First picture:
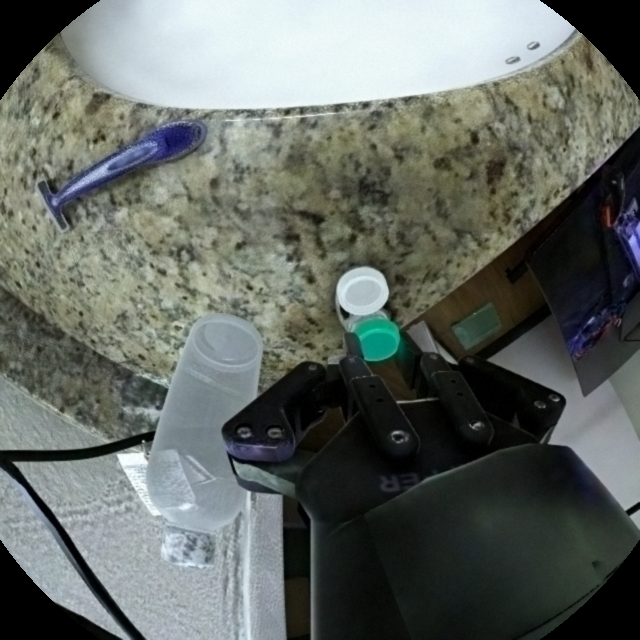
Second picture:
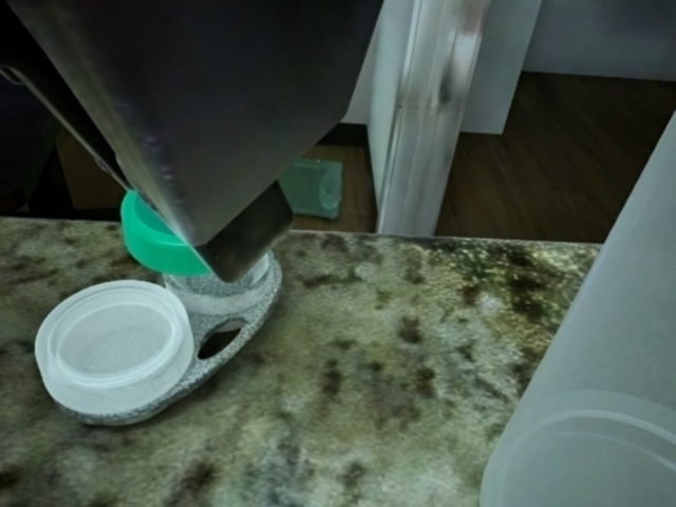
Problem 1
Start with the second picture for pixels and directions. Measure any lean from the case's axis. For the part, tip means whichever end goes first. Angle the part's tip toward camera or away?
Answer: toward

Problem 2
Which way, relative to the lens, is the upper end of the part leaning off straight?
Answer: Toward the lens

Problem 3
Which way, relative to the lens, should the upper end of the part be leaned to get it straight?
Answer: Away from the lens

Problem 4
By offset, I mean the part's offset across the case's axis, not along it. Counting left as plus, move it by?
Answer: -4.9 mm

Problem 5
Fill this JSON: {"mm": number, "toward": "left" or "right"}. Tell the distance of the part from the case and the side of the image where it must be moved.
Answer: {"mm": 4.9, "toward": "right"}

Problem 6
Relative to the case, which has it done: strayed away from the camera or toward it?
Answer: toward

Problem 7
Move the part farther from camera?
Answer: Yes

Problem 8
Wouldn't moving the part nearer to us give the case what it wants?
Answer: No
